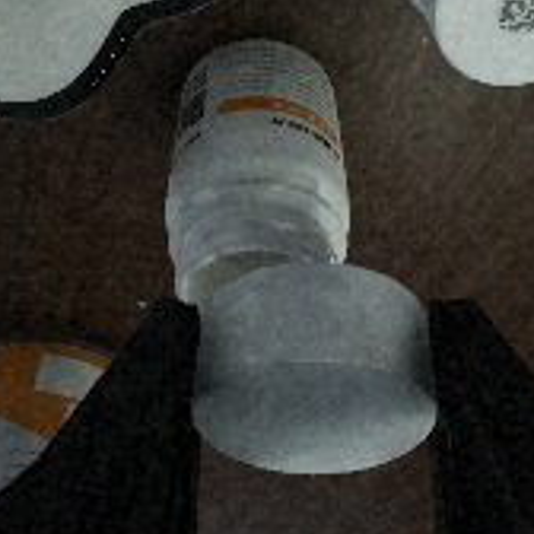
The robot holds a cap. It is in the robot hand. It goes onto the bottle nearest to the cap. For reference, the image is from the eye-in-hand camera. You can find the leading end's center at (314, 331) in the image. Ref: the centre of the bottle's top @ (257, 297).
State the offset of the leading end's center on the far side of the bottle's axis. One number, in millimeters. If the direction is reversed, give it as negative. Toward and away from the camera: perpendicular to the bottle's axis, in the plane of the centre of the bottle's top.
-12.8
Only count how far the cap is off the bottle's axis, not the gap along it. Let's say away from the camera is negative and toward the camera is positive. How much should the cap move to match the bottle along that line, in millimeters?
-12.8 mm
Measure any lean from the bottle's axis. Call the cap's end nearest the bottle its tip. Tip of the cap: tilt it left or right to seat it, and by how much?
Left by 3.2°
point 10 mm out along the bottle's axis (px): (257, 347)
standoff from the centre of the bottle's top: 16.8 mm
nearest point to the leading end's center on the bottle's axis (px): (258, 384)
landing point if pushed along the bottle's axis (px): (307, 242)
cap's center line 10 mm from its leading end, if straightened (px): (319, 393)
